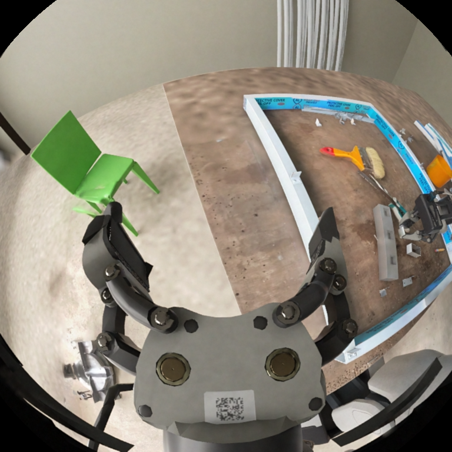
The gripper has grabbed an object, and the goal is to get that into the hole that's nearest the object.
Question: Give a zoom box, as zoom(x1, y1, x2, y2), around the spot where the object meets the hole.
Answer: zoom(350, 190, 450, 290)
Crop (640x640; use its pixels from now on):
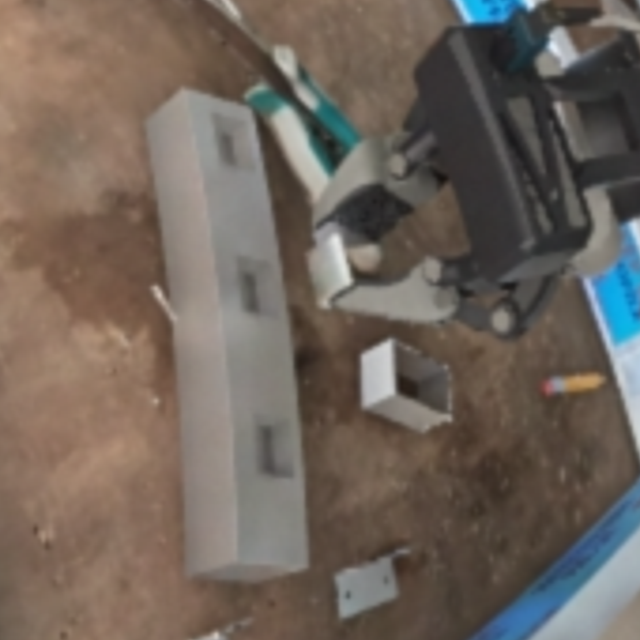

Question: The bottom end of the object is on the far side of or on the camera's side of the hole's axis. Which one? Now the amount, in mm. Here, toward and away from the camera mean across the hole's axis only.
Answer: Hard to tell from this view: somewhere between 4 mm to the far side and 15 mm to the far side. I'd look again from closer, or from another side.

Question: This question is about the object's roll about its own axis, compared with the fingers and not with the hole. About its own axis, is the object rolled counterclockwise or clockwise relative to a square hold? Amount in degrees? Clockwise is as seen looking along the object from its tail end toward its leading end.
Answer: Unclear from this view: probably between 11 deg clockwise and 17 deg counterclockwise. A closer look or another angle would help.

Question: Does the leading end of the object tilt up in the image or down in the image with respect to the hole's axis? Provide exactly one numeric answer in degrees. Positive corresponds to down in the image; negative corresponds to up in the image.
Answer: 1

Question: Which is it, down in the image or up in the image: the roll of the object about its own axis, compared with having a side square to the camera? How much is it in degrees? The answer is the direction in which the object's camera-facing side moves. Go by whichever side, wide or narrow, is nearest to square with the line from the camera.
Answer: Unclear from this view: probably between 28 deg up and 0 deg. A closer look or another angle would help.

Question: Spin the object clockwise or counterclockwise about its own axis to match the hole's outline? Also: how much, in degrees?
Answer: Can't tell exactly from this view: somewhere between 29 deg clockwise and 1 deg clockwise. A closer look or another angle would help.

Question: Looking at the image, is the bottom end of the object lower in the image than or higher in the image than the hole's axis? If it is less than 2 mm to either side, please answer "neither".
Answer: lower

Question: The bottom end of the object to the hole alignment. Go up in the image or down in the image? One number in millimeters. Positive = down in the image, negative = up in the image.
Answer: -12

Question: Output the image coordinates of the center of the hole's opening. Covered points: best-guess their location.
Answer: (257, 286)

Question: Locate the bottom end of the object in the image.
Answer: (327, 279)

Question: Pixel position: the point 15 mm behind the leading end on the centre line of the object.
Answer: (351, 264)

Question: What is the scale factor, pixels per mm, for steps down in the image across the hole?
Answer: 2.5

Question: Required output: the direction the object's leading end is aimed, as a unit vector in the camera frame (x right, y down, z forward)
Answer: [0.09, 0.40, 0.91]

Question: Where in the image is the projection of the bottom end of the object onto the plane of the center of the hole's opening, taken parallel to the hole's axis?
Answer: (282, 306)
